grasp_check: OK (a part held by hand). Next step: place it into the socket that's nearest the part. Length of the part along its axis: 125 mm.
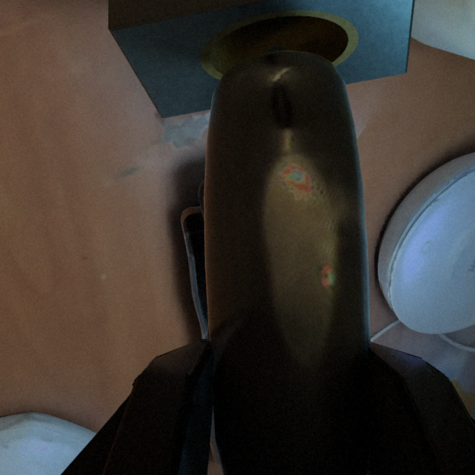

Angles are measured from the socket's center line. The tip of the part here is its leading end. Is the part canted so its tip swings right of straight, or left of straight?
Right
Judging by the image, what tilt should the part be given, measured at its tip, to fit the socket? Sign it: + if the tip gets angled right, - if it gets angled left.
-3°
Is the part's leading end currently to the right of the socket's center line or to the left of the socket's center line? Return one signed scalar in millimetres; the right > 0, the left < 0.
-0.7
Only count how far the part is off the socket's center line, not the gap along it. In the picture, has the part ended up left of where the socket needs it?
Yes
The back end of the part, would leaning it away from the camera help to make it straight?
Yes
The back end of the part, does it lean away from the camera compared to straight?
No
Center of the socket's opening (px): [279, 51]
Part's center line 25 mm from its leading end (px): [280, 121]
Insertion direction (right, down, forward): [-0.12, -0.95, 0.30]
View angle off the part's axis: 36 deg
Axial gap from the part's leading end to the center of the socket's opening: 1.5 mm
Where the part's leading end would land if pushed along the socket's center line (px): [276, 51]
